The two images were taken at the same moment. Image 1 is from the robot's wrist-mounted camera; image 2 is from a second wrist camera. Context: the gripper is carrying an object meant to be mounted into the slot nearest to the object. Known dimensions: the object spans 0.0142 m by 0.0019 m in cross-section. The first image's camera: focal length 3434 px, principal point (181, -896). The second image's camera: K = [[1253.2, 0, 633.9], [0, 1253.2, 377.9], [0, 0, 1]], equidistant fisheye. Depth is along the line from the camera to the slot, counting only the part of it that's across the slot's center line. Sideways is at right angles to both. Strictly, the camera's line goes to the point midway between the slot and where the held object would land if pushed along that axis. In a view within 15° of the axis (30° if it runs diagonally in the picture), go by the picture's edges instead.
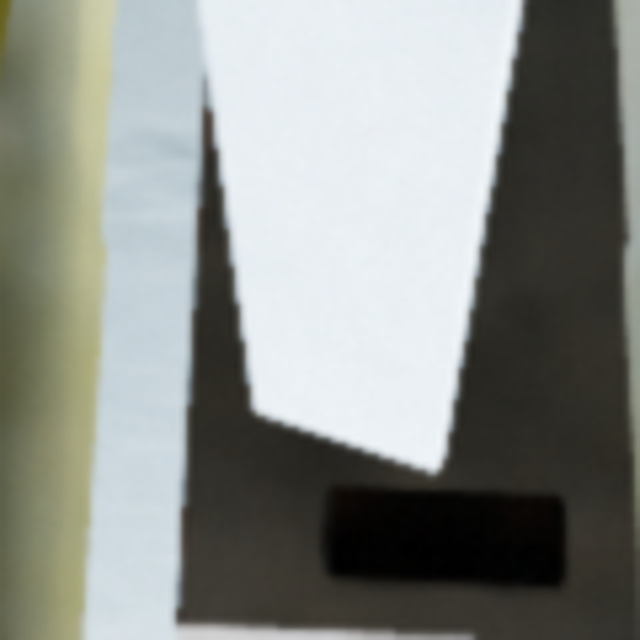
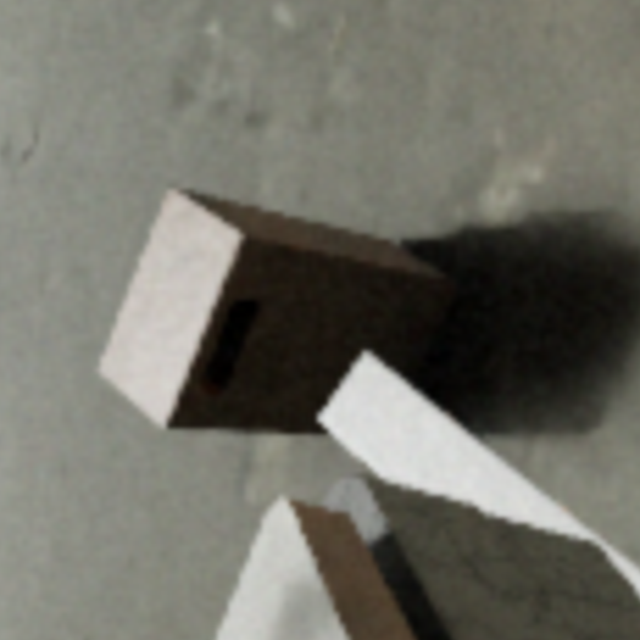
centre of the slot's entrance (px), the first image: (443, 536)
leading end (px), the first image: (348, 429)
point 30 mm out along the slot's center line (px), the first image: (442, 429)
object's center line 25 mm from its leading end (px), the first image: (349, 370)
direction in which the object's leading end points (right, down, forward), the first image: [0.04, 0.49, 0.87]
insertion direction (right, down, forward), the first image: [0.06, 0.59, 0.80]
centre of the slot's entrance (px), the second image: (228, 347)
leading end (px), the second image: (344, 386)
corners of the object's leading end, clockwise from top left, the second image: (366, 349), (372, 353), (324, 423), (317, 419)
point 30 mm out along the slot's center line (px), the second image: (336, 428)
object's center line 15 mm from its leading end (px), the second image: (398, 432)
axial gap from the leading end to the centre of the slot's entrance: 28 mm
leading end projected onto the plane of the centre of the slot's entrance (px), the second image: (243, 313)
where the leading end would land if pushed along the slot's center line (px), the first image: (357, 528)

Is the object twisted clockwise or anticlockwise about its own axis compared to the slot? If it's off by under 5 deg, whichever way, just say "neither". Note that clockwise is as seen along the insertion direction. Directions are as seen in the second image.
clockwise

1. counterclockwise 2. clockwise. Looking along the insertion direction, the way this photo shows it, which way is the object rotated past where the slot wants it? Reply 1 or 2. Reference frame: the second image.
2

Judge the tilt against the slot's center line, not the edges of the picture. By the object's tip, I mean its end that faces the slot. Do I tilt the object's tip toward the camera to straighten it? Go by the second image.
Yes.

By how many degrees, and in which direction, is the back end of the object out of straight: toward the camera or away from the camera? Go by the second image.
6°, toward the camera

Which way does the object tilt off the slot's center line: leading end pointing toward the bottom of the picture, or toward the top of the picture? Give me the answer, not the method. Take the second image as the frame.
up

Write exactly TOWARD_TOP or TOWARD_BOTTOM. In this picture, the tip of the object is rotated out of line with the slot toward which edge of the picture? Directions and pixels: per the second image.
TOWARD_TOP

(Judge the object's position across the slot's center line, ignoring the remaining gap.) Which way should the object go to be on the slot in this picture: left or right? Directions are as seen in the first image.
right

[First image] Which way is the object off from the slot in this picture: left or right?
left
